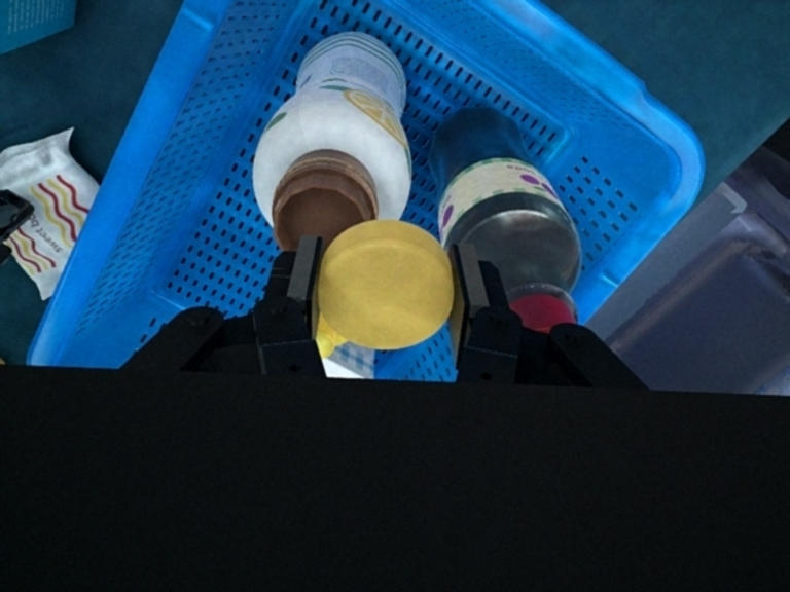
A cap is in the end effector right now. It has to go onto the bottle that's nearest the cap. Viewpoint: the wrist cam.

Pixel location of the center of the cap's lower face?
(386,273)
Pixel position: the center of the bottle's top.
(321,229)
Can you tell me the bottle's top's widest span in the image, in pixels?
98 px
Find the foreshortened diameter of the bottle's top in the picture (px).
88 px
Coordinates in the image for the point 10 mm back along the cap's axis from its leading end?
(385,293)
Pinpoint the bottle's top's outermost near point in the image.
(325,183)
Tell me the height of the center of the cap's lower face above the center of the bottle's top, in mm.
33.3 mm
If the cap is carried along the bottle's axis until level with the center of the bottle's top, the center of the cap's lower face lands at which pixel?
(386,229)
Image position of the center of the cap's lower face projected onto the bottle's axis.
(311,274)
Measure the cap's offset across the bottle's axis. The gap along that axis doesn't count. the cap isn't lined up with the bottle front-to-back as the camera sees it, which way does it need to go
back, away from the camera
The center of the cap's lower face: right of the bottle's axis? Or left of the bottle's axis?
Right
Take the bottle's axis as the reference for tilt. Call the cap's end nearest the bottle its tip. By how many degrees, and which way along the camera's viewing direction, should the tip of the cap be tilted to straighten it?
7° away from the camera
